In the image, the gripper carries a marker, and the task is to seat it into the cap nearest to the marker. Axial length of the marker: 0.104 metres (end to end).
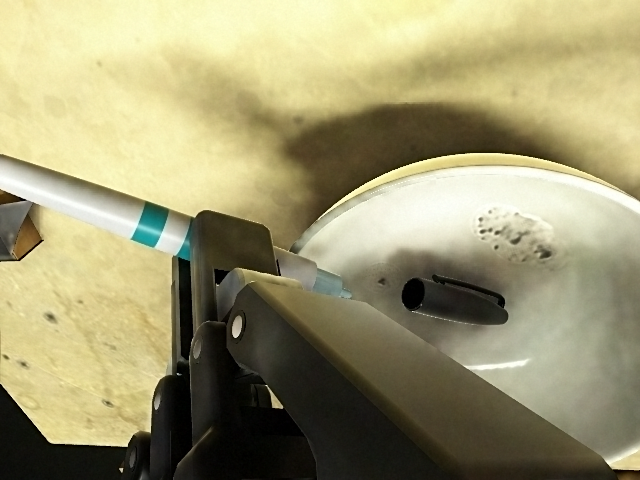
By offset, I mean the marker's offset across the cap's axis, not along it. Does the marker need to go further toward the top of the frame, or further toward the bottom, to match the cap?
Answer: Further toward the top

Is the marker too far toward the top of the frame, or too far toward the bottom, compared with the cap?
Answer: Too far toward the bottom

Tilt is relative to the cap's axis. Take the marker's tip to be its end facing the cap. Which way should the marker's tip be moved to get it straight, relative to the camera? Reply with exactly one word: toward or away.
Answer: away

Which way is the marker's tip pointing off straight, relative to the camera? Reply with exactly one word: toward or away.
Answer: toward

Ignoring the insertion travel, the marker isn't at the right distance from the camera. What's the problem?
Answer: It's too close to the camera.

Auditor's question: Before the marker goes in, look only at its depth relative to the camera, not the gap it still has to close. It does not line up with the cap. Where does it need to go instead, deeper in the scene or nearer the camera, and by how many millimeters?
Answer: Deeper in the scene, 2.4 mm

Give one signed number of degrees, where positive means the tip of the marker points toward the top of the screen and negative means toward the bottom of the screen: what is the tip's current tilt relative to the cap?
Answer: -5

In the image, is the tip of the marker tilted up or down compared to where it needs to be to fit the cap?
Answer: down
